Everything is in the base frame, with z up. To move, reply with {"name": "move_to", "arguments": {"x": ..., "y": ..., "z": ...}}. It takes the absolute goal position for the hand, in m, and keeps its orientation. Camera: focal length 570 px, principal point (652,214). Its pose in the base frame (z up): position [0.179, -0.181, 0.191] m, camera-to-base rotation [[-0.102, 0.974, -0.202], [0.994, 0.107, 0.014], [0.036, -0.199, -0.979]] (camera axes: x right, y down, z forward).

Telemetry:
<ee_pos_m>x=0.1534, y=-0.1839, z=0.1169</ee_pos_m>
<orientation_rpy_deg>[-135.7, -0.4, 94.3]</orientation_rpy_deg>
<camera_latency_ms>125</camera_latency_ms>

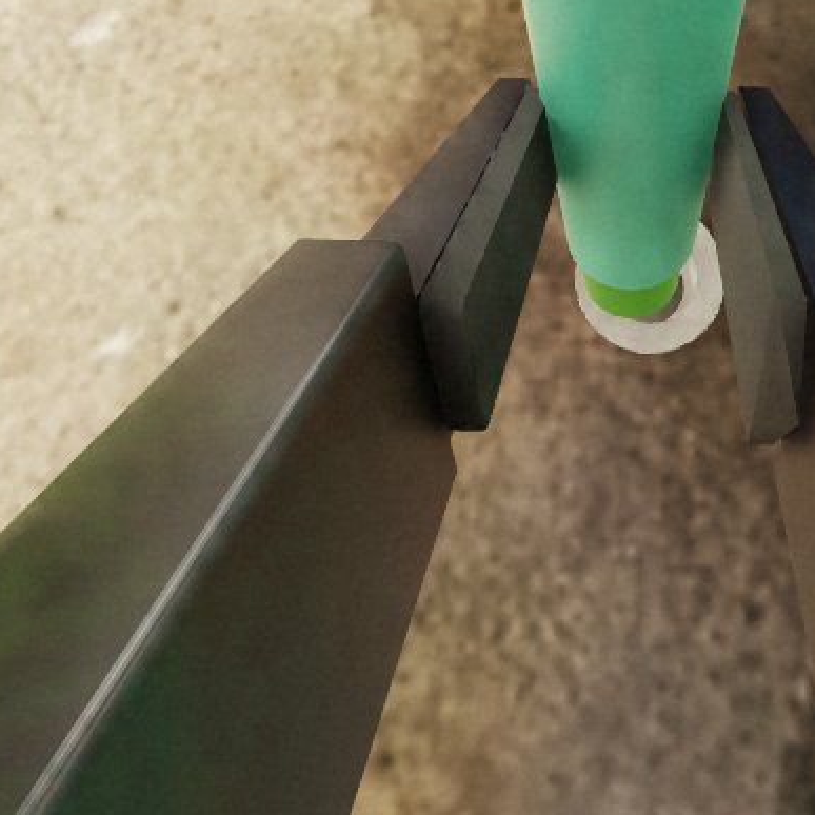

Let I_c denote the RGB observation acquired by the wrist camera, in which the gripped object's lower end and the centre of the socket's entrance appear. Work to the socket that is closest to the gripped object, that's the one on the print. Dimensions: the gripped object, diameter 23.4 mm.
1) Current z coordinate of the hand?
0.1169
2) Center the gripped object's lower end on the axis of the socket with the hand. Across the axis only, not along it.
{"name": "move_to", "arguments": {"x": 0.1505, "y": -0.1792, "z": 0.1169}}
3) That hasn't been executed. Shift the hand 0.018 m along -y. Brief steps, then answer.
Now at x=0.1534, y=-0.1839, z=0.1169
Move by x=0.0000, y=-0.0180, z=0.0000
x: 0.1534 + 0.0000 = 0.1534
y: -0.1839 - 0.0180 = -0.2019
z: 0.1169 + 0.0000 = 0.1169
Answer: {"name": "move_to", "arguments": {"x": 0.1534, "y": -0.2019, "z": 0.1169}}
